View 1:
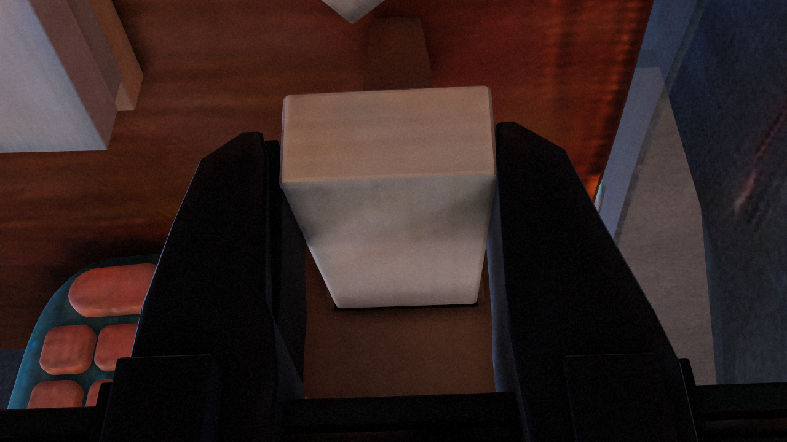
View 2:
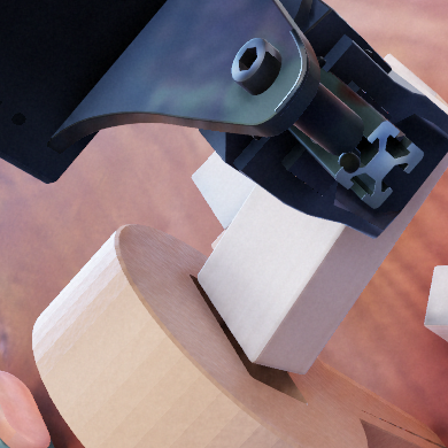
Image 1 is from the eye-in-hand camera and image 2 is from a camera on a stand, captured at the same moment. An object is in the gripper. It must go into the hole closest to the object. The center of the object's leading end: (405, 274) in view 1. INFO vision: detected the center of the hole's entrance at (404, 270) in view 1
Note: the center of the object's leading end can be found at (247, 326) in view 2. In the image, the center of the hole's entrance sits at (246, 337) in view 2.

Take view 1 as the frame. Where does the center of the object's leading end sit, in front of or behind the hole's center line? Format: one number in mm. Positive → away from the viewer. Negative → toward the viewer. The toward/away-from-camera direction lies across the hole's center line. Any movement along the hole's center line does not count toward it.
-2.4
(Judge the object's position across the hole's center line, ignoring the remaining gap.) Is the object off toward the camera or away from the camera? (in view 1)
toward the camera
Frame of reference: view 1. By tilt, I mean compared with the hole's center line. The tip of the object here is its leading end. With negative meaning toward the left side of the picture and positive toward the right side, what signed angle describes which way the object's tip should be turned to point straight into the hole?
-1.7°
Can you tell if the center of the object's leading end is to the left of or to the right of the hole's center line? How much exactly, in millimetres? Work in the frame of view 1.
right, 0.3 mm
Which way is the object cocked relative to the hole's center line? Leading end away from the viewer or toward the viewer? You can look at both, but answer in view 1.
away
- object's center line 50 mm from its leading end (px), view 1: (391, 169)
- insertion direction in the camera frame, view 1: [0.04, 0.56, 0.83]
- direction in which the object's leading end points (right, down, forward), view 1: [0.06, 0.39, 0.92]
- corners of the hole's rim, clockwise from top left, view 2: (188, 273), (243, 304), (309, 405), (251, 377)
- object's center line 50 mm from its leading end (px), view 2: (378, 128)
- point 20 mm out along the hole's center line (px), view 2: (310, 269)
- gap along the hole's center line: 2.4 mm
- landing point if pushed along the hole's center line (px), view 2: (240, 334)
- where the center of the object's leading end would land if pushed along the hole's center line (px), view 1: (405, 279)
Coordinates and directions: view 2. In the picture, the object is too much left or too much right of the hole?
Too much left
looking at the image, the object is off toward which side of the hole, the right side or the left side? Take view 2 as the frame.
the left side
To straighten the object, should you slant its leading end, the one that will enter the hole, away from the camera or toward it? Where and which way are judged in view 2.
toward
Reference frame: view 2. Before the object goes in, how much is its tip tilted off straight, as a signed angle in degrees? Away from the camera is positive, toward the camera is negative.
+6.9°
